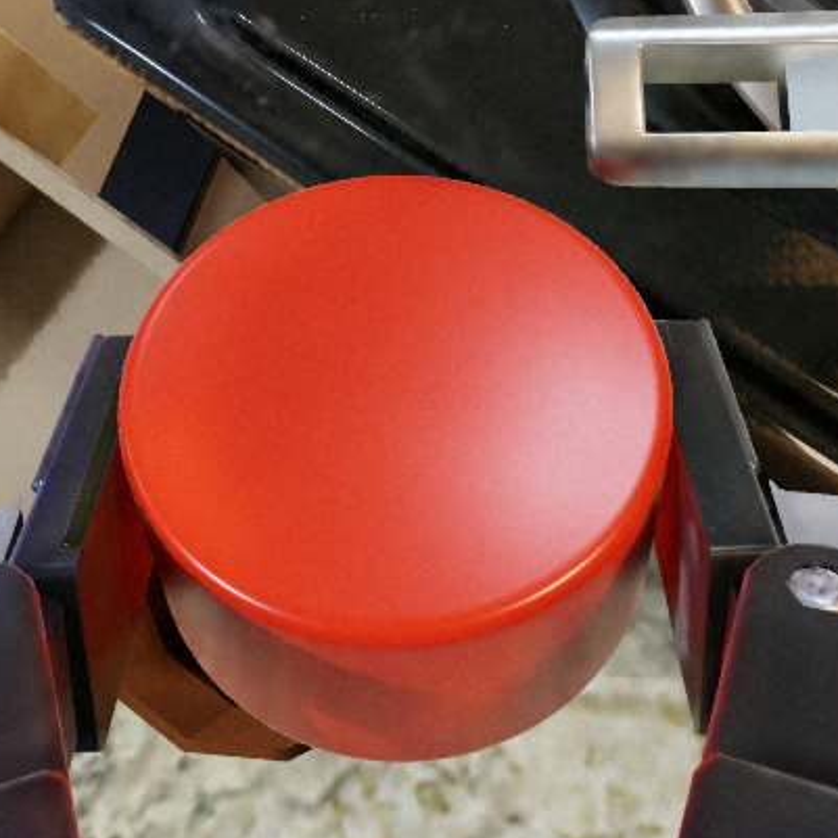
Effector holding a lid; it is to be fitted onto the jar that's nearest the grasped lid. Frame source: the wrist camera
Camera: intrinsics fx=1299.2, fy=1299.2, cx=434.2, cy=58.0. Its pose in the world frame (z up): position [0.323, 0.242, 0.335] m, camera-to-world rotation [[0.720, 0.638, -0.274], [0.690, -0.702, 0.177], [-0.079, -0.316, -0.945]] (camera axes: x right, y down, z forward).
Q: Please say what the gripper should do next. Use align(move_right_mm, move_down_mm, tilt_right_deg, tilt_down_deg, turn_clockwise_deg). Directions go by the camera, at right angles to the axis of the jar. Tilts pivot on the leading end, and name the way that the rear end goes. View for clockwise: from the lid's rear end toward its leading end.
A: align(-19.9, 3.9, -3, 28, 0)
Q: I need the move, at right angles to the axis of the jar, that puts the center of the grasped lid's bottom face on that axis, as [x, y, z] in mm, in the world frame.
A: [-11.7, -16.6, 0.0]
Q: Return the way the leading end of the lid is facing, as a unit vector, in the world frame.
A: [0.29, -0.38, -0.88]
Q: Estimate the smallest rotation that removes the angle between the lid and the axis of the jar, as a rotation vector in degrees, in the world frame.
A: [23, 17, 0]
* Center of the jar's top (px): x=257, y=544
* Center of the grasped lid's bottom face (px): x=404, y=512
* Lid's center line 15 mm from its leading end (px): x=399, y=443
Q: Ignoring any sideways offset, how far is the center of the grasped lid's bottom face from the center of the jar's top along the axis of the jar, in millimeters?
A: Can't tell exactly from nearly end-on: about 3 to 22 mm. A look from the side would settle it.
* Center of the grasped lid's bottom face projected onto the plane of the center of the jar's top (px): x=416, y=511
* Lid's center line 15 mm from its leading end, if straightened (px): x=389, y=515
